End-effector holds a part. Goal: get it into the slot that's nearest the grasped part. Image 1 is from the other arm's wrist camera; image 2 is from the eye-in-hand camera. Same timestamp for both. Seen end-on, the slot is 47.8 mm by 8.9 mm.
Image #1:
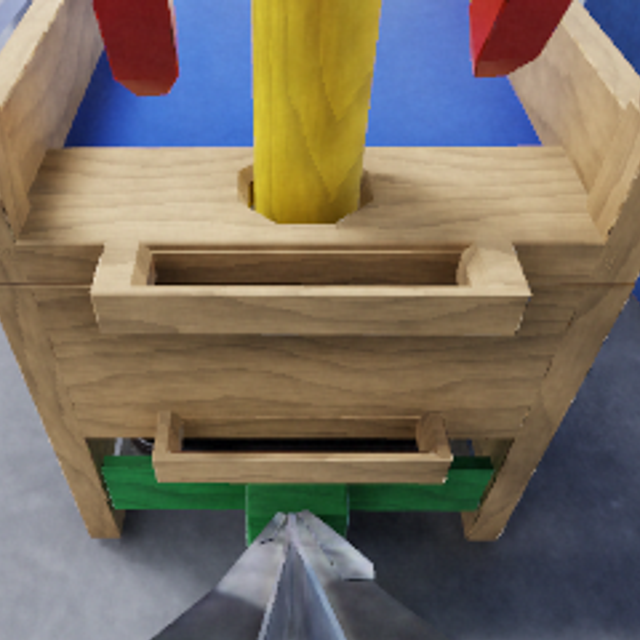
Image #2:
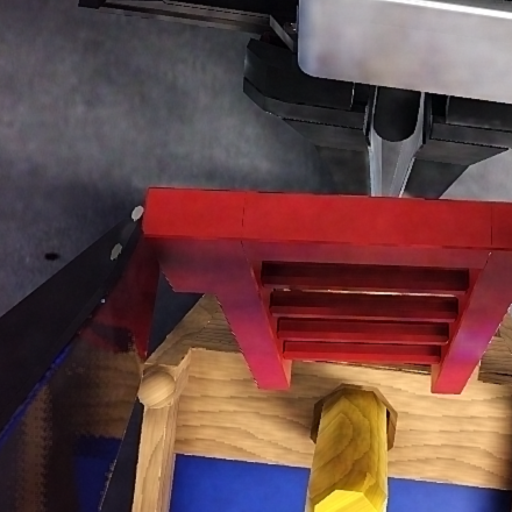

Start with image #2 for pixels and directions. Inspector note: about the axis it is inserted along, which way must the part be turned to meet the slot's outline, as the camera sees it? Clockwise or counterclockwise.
clockwise

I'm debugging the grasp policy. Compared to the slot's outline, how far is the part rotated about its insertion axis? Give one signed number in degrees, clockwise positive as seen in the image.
-5°

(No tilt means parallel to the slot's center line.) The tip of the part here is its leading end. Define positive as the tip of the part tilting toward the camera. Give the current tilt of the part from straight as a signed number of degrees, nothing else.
-30

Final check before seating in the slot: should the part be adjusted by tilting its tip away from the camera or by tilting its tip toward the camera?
It should be adjusted by tilting its tip 30° toward the camera.

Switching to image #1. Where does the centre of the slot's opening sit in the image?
[307, 262]

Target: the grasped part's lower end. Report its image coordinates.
[320, 72]

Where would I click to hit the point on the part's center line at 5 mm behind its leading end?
[326, 40]

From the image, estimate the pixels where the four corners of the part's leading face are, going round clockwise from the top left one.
[130, 64], [505, 44], [510, 80], [132, 101]

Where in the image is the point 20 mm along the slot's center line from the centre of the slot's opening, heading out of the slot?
[315, 128]

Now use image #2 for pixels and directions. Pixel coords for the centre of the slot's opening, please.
[364, 348]

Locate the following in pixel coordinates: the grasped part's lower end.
[361, 380]

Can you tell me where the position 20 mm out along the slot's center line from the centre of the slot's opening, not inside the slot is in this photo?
[362, 372]

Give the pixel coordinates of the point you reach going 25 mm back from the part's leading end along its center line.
[362, 355]

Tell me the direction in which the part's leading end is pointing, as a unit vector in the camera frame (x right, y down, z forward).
[-0.08, 0.42, 0.91]

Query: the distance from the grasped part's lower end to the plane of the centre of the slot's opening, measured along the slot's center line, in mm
26.4

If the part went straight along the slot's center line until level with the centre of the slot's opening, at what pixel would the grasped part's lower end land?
[363, 349]

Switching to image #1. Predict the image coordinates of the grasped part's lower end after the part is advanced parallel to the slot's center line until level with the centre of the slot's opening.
[309, 262]
